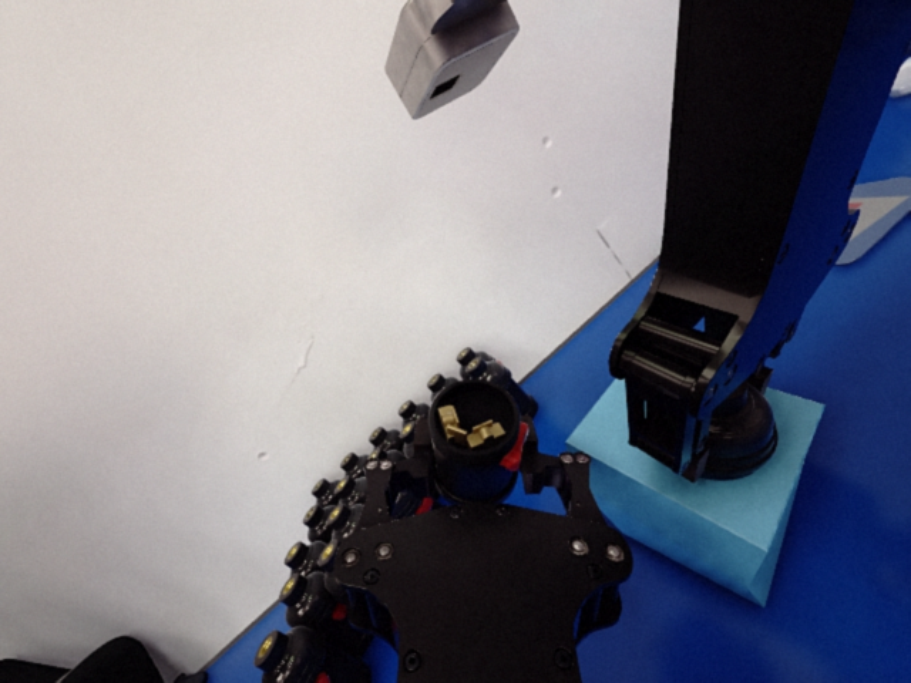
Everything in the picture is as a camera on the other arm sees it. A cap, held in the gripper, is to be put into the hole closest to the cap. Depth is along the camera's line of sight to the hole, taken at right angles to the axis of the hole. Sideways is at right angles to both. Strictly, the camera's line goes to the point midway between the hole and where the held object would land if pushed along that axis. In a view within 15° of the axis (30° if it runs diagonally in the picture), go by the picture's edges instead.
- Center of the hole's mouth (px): (703, 433)
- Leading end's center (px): (711, 432)
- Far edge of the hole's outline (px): (711, 396)
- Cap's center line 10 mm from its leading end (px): (712, 416)
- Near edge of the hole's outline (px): (693, 475)
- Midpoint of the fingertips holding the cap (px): (706, 419)
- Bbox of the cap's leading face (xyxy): [655, 395, 776, 476]
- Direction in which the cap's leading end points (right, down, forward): [0.34, 0.76, 0.56]
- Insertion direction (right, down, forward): [0.27, 0.75, 0.60]
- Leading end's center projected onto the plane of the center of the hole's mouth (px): (711, 434)
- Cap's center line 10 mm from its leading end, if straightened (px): (715, 417)

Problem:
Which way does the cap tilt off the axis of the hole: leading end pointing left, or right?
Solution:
Right

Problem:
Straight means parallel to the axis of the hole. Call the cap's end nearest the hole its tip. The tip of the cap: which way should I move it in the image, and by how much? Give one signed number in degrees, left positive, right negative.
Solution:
5°
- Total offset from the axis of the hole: 2.8 mm
